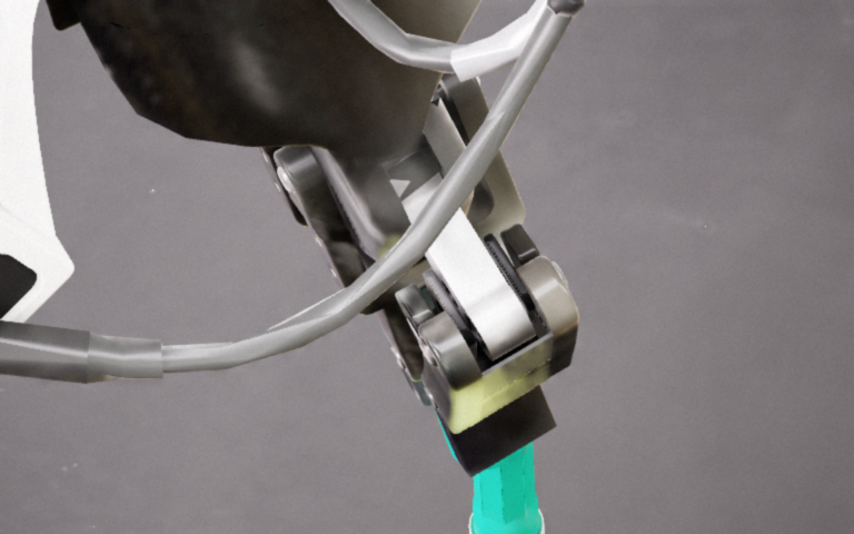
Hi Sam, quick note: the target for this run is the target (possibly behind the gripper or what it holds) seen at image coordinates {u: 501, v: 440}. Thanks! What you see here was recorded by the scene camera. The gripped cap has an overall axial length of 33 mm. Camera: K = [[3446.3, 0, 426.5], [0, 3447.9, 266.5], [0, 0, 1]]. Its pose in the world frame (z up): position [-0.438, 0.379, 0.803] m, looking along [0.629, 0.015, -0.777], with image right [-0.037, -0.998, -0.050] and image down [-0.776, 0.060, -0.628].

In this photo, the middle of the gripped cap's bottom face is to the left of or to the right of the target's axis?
left
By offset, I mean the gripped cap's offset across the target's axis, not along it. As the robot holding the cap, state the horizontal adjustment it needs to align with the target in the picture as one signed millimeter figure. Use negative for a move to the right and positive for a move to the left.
-2.6 mm
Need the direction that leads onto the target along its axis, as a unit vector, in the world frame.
[0.00, 0.00, -1.00]
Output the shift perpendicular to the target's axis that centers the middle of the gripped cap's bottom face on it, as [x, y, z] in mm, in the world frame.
[2.7, -2.6, 0.0]
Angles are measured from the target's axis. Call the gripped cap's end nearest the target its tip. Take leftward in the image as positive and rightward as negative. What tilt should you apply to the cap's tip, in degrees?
12°
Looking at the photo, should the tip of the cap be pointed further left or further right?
It should be pointed further left.
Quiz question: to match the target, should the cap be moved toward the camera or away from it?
Away from it
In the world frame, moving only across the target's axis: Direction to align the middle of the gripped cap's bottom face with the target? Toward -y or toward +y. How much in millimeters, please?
-y, 2.6 mm
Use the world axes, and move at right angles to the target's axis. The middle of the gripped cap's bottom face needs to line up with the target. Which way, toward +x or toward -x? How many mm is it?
+x, 2.7 mm
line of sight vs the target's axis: 36°
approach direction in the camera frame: [0.05, 0.63, 0.78]
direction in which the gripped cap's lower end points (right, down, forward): [0.26, 0.61, 0.75]
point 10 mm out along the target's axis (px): [500, 411]
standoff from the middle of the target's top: 4.9 mm
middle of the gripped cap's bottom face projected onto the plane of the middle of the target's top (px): [490, 450]
